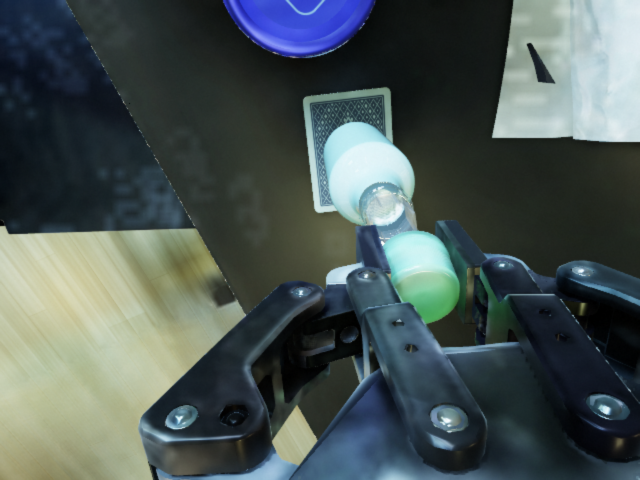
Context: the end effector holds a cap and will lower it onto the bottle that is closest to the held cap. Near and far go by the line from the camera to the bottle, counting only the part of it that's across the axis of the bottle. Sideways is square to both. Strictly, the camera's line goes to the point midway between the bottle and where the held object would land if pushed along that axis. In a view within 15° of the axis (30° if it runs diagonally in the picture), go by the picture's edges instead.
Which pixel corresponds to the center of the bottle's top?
x=393, y=226
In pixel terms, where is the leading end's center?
x=411, y=261
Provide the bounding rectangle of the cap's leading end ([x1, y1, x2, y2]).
[375, 230, 447, 289]
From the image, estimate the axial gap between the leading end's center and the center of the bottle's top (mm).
32 mm
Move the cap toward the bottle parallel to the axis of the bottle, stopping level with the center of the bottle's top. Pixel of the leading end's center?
x=394, y=229
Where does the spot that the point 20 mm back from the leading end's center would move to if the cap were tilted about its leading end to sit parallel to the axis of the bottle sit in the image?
x=424, y=286
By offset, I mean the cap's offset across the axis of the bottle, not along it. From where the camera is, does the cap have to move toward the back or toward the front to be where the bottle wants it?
front
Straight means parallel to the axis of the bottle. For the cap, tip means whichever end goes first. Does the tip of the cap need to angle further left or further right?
Further left
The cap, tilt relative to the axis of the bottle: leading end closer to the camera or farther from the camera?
closer
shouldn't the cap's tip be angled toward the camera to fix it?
no
